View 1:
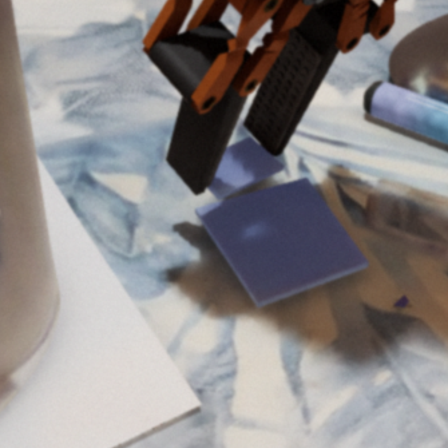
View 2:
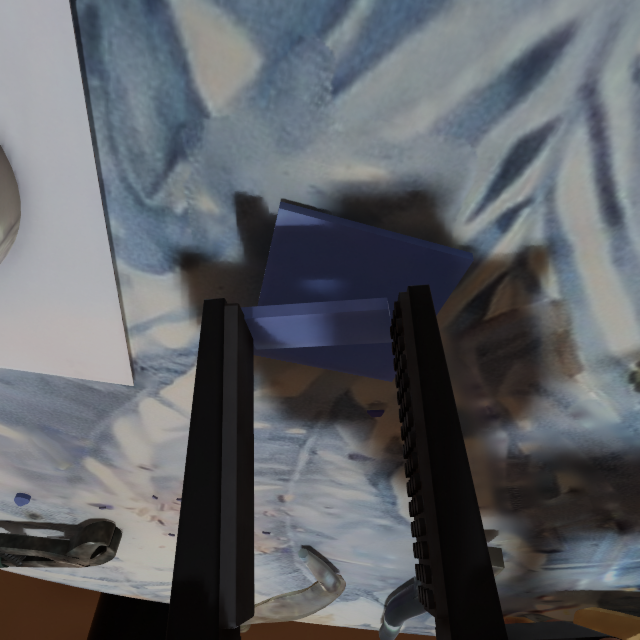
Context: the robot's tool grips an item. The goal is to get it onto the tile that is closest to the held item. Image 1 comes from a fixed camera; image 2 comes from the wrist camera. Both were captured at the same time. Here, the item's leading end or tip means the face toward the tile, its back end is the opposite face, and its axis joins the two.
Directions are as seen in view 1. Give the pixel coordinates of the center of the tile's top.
[282, 233]
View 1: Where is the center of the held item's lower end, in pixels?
[236, 169]
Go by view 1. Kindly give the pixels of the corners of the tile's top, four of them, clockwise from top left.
[194, 208], [304, 174], [374, 260], [256, 303]
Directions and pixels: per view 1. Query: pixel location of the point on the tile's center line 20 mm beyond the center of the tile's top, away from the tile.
[283, 199]
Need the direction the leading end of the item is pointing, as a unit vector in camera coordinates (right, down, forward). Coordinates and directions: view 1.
[-0.33, 0.61, 0.73]
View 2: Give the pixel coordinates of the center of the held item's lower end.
[321, 320]
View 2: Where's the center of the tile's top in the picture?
[348, 309]
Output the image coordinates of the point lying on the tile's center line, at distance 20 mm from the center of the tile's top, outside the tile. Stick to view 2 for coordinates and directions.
[346, 361]
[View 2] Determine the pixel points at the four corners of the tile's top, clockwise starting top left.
[278, 208], [477, 254], [398, 383], [245, 353]
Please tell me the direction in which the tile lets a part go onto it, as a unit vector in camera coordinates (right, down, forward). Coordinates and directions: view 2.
[0.06, -0.74, 0.67]
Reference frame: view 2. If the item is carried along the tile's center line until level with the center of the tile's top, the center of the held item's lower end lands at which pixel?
[326, 252]
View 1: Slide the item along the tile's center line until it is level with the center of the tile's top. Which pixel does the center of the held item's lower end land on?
[237, 213]
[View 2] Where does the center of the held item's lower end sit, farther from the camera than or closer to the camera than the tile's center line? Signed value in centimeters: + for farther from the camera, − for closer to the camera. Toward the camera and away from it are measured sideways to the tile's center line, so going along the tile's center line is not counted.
-2.26
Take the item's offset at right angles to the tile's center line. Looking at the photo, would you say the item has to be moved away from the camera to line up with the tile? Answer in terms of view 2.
Yes
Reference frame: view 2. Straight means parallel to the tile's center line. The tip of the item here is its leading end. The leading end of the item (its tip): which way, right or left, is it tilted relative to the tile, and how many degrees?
Left, 6.3°
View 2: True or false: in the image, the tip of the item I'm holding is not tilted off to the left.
False
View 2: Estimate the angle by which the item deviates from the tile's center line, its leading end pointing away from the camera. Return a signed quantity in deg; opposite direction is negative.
-17.3
